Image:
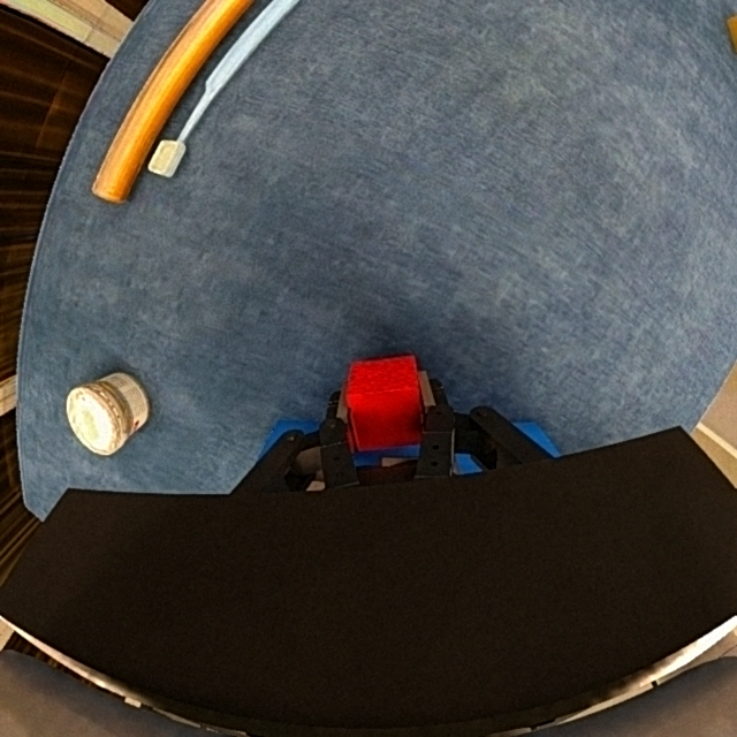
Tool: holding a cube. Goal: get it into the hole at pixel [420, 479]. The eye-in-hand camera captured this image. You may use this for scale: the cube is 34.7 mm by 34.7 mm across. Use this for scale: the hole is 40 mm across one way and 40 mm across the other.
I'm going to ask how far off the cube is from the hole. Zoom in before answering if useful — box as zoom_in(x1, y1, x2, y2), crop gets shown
zoom_in(250, 280, 520, 550)
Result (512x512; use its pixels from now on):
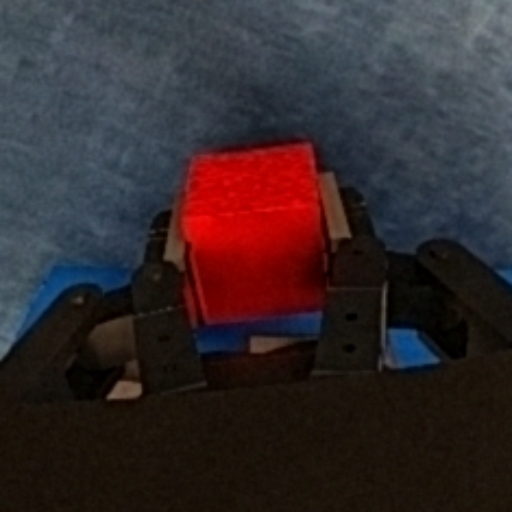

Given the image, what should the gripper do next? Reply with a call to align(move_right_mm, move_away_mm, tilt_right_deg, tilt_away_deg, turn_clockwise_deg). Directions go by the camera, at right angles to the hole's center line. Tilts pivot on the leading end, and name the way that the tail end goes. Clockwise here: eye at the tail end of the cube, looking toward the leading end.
align(18.0, -23.2, 8, 9, -1)

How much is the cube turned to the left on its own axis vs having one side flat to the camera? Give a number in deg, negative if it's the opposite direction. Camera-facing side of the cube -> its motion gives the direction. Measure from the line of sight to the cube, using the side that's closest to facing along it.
+5

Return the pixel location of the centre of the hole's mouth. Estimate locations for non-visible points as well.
[323, 376]

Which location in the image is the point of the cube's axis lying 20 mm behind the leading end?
[257, 224]

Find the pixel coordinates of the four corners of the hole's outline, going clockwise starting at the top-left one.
[251, 336], [382, 336], [407, 421], [251, 423]

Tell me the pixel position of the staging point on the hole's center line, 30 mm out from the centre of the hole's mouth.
[332, 283]

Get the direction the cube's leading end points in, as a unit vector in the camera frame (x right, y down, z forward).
[0.16, 0.88, 0.45]

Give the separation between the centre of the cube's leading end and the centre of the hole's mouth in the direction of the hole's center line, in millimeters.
16.7 mm

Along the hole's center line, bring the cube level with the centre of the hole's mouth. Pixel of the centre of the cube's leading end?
[264, 328]
